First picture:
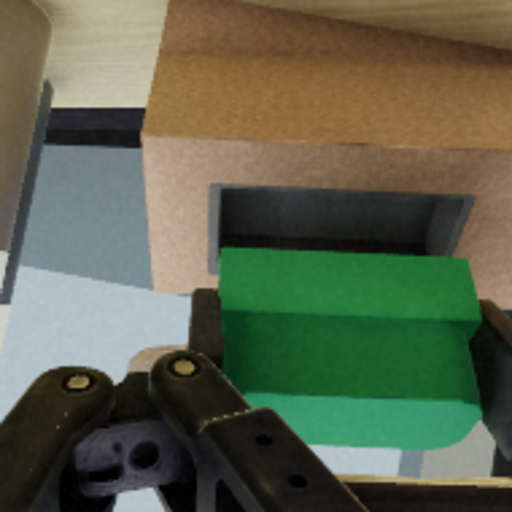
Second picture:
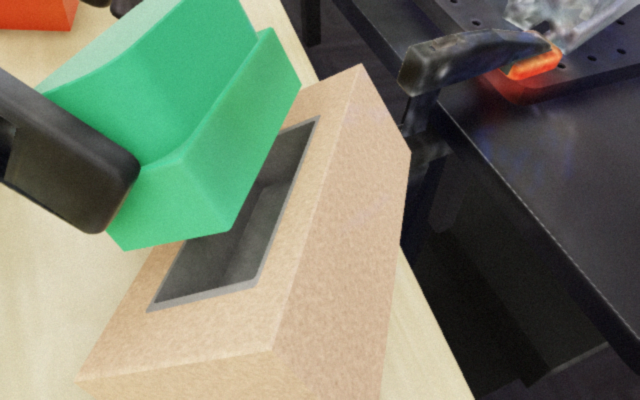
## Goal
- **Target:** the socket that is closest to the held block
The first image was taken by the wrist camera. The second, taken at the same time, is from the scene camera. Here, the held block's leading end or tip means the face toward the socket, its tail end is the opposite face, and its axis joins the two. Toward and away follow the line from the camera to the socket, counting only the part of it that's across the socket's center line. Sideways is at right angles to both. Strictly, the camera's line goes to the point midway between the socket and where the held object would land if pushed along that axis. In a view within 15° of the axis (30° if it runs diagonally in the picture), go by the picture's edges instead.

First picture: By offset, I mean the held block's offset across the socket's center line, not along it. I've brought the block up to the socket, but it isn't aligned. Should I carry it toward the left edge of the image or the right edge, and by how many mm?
The right edge, 0.9 mm

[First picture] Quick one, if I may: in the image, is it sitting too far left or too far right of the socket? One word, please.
left

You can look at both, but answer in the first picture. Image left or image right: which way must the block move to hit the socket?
Image right

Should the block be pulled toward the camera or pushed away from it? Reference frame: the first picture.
pulled

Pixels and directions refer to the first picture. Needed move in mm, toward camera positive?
4.2 mm

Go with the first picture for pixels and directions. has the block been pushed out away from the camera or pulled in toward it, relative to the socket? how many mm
pushed out away from the camera, 4.2 mm

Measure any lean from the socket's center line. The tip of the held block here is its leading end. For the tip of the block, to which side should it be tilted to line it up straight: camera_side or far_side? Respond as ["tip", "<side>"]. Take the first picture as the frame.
["tip", "far_side"]
